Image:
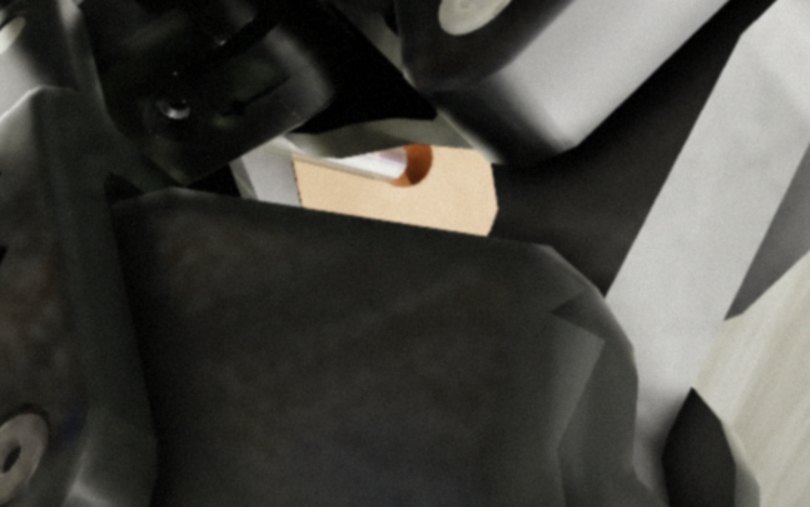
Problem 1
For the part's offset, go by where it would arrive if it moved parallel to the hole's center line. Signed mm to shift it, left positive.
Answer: -3.6 mm
